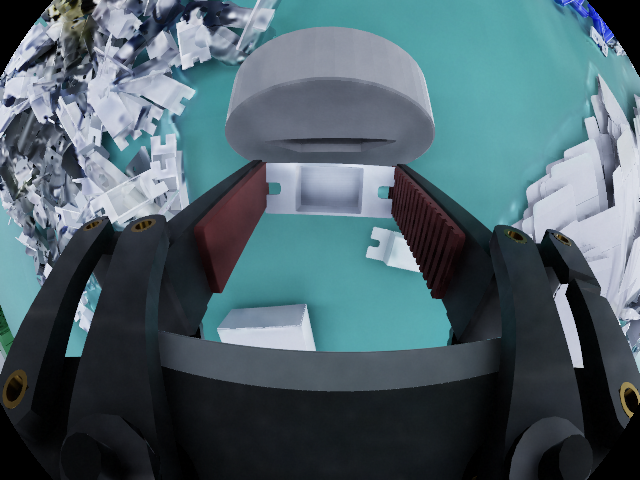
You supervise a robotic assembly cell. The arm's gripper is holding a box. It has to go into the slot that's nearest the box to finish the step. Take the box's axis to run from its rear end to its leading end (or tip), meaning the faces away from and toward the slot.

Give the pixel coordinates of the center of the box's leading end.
[330, 162]
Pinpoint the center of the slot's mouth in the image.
[330, 145]
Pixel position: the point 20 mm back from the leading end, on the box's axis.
[329, 202]
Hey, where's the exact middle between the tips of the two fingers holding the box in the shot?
[328, 181]
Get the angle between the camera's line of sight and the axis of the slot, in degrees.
64°
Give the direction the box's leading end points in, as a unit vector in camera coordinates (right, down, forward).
[0.02, -0.93, -0.37]
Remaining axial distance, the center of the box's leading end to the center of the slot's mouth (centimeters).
0.85 cm
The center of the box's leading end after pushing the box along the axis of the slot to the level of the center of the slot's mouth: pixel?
[330, 146]
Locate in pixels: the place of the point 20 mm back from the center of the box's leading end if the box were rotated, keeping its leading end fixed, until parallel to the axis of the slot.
[329, 202]
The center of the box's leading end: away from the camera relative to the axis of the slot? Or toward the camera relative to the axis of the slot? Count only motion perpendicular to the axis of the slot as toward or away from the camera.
away
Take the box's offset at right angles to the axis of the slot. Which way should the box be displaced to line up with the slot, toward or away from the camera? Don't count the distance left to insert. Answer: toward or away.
toward
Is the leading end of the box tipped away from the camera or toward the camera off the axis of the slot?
toward
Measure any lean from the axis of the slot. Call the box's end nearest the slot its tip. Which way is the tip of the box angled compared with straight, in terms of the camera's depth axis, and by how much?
Toward the camera, 25°
